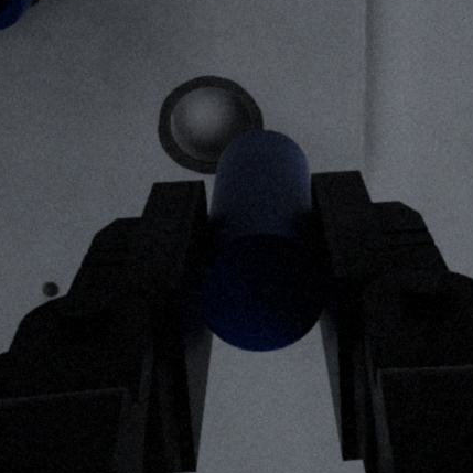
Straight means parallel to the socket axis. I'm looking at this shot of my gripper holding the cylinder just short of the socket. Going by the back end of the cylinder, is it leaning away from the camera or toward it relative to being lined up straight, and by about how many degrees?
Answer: Toward the camera, 3°
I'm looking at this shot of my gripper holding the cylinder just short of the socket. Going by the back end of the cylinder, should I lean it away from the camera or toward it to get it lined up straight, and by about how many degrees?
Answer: Away from the camera, 3°
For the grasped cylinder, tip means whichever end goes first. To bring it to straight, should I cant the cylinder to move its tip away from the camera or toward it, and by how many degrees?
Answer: Tip toward the camera, 3°
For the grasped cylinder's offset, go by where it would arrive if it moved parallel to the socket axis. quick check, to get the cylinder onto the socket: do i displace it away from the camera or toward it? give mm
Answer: away from the camera, 3.3 mm
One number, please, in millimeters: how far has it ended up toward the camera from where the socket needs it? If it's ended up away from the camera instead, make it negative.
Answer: +3.3 mm
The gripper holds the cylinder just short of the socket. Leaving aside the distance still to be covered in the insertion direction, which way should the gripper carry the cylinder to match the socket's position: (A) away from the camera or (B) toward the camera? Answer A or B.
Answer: A
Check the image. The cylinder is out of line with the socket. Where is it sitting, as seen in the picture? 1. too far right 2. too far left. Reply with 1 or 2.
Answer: 1
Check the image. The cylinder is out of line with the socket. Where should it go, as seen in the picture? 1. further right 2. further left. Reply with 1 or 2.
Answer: 2
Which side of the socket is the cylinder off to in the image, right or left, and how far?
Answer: Right, 10.6 mm
